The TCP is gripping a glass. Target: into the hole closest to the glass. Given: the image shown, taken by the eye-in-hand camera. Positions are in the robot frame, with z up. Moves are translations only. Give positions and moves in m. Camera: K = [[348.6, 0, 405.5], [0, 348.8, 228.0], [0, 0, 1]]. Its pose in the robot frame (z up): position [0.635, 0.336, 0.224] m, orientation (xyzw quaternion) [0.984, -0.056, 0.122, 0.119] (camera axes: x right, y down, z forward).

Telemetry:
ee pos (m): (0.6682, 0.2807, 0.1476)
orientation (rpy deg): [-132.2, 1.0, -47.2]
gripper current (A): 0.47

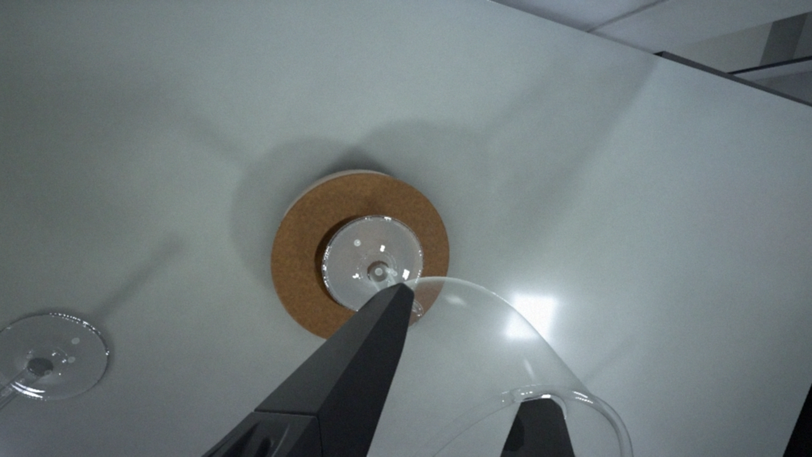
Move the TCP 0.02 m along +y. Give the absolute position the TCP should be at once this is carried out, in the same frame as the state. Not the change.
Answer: (0.6682, 0.3007, 0.1476)
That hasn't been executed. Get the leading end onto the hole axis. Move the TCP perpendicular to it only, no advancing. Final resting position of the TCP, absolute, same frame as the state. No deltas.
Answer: (0.6655, 0.2766, 0.1476)
